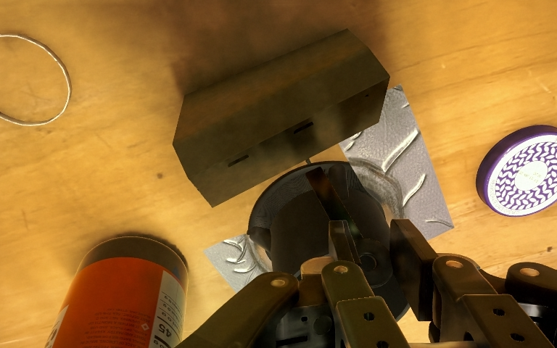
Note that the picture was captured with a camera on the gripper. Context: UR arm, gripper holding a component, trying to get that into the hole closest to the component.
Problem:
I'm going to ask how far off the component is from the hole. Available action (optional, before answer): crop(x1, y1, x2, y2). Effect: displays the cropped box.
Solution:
crop(230, 100, 400, 270)
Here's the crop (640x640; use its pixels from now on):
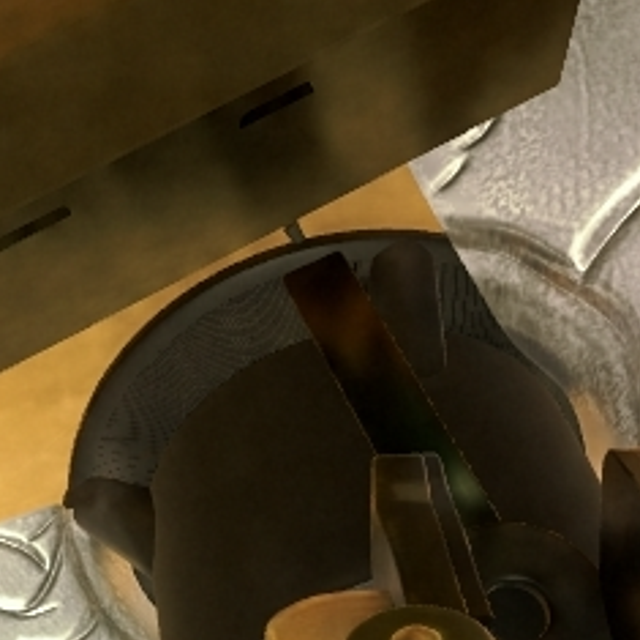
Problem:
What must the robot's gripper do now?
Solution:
Swing the component's back end 4° away from the camera, pivoting on its leading end. Twist it 6° counterclockwise, as seen from its back end. Shift the component 6.4 mm right and 8.0 mm toward the camera. Then guide it straight in.
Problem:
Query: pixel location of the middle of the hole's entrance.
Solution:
(277, 103)
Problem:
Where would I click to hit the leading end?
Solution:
(310, 262)
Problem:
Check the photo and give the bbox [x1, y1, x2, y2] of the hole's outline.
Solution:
[239, 81, 315, 128]
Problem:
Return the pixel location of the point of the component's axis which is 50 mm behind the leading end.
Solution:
(530, 634)
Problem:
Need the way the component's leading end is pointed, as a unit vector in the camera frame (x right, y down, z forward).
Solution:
[-0.43, -0.79, 0.44]
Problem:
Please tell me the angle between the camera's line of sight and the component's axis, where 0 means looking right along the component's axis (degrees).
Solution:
66°
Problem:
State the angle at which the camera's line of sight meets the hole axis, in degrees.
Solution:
65°
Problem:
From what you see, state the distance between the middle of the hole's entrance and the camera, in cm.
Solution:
19.0 cm
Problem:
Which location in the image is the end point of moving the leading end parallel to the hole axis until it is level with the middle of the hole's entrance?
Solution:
(246, 155)
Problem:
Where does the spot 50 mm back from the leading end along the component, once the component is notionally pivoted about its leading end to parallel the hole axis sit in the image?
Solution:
(533, 637)
